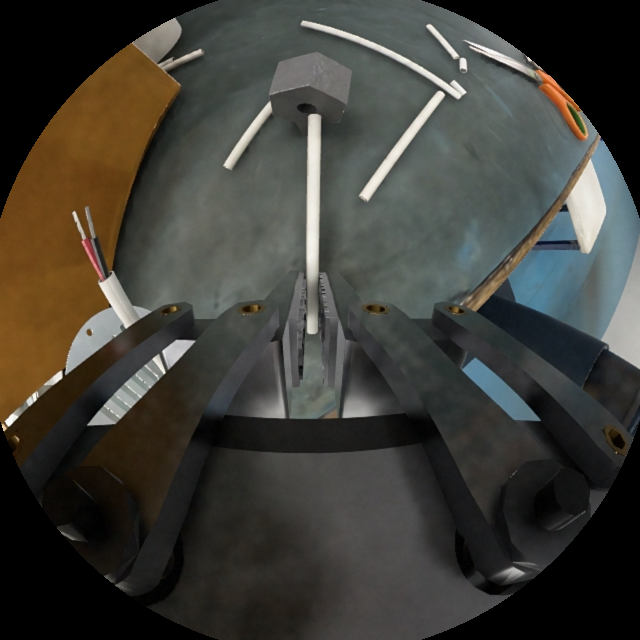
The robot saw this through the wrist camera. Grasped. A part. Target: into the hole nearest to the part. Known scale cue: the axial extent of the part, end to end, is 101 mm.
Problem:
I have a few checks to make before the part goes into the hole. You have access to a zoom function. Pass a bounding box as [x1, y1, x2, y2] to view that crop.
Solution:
[260, 90, 360, 190]
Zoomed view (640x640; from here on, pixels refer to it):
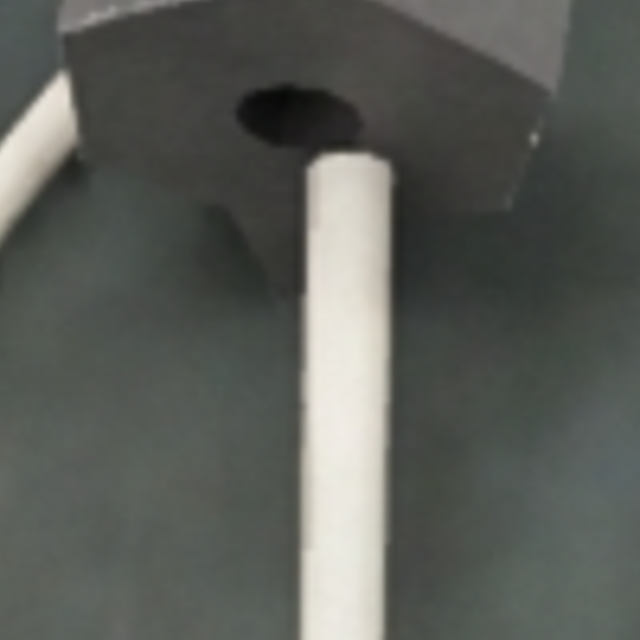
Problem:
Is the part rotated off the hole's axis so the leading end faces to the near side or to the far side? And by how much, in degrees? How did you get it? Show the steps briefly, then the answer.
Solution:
If it were straight, the part would be seen about 58° from end-on
It's seen about 65° from end-on
Its back end leans 65 - 58 = 7° to the far side, so its leading end points to the near side
Final answer: 7° to the near side
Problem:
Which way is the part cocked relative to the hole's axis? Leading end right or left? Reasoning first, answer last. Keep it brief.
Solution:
Leading end at (350, 169)
30 mm back along its center line: (343, 571)
If it were straight, that would be at (283, 555)
The difference has a component of 64.1 px right
At about 15.78 px/mm, that's 64.1 / 15.78 = 4.1 mm
Its back end leans asin(4.1 / 30) = 8° that way, so its leading end points left
Final answer: Left
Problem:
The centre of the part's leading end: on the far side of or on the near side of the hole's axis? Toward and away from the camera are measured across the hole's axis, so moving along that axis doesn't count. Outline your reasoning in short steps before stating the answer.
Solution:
Leading end at (350, 169), hole at (299, 119)
Gap along the axis ≈ 2.0 mm
Pushed straight in, it lands at (354, 147)
Its miss has a component of 19.9 px to the far side
Scale that way ≈ 7.38 px/mm
Offset = 19.9 / 7.38 = 2.7 mm
Final answer: Far side
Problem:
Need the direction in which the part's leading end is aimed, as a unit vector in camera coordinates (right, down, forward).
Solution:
[0.02, -0.90, -0.43]
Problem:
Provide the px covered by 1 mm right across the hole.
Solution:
15.6
